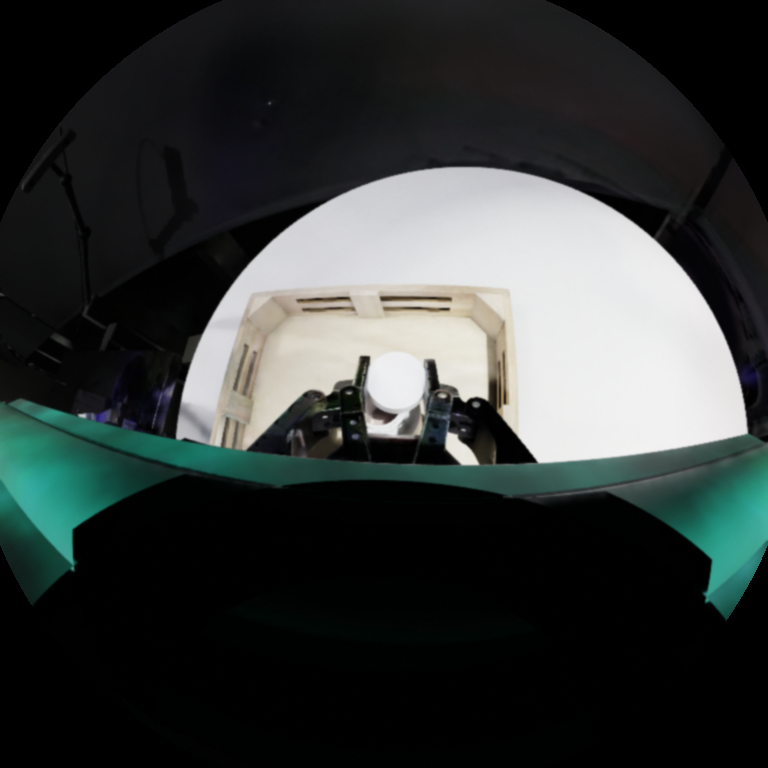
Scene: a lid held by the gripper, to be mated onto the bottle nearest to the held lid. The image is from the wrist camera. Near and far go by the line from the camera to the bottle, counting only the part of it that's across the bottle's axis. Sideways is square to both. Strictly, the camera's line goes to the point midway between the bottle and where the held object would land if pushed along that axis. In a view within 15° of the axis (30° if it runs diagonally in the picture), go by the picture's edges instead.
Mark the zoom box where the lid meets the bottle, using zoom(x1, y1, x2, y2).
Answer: zoom(340, 320, 480, 460)
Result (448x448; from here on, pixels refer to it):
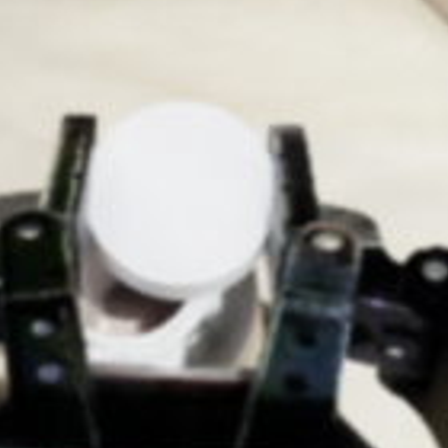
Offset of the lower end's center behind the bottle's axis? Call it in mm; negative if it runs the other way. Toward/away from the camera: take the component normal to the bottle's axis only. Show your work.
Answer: Lower end at (179, 207), bottle at (124, 265)
Gap along the axis ≈ 5.2 mm
Pushed straight on, it lands at (182, 214)
Its miss has a component of 17.7 px away from the viewer
Scale that way ≈ 4.39 px/mm
Offset = 17.7 / 4.39 = 4.0 mm
Answer: 4.0
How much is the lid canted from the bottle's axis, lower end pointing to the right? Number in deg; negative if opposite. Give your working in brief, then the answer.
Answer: Lower end at (179, 207)
10 mm back along its center line: (180, 191)
If it were straight, that would be at (173, 191)
The difference has a component of 6.1 px to the right
At about 4.98 px/mm, that's 6.1 / 4.98 = 1.2 mm
Its top leans asin(1.2 / 10) = 7° that way, so its lower end points to the left
Answer: -7
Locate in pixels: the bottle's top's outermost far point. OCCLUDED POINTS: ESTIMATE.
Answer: (90, 198)
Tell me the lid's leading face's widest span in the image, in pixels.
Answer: 189 px
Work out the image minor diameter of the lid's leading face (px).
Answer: 179 px
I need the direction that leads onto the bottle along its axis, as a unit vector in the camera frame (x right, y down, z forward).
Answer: [0.16, 0.32, 0.93]
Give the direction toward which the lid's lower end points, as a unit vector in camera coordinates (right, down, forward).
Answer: [0.02, 0.32, 0.95]
